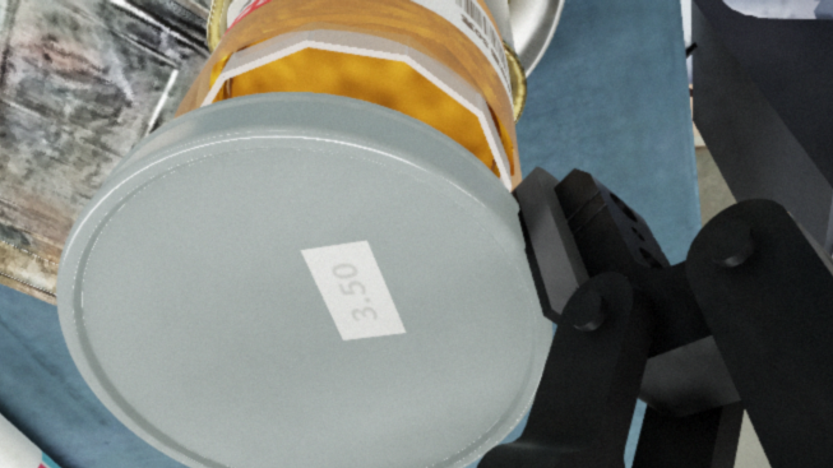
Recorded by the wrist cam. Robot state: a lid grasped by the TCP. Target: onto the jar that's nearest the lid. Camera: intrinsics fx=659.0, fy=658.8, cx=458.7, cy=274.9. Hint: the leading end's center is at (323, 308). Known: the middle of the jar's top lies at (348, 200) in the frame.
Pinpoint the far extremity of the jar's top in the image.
(324, 310)
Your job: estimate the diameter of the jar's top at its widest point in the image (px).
331 px
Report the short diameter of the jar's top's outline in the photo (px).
264 px
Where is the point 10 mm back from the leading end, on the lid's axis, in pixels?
(314, 343)
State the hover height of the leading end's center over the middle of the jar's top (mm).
39.4 mm
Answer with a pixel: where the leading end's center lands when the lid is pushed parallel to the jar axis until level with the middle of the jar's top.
(348, 189)
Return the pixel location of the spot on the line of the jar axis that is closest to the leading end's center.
(323, 319)
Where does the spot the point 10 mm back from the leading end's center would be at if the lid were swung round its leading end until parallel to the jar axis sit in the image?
(314, 347)
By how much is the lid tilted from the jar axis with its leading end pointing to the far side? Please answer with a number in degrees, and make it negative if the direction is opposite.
6
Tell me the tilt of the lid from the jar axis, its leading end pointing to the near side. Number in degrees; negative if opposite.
-6
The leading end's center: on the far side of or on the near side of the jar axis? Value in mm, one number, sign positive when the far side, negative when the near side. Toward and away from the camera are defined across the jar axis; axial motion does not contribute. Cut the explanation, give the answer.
-3.2
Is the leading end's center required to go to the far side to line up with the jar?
yes
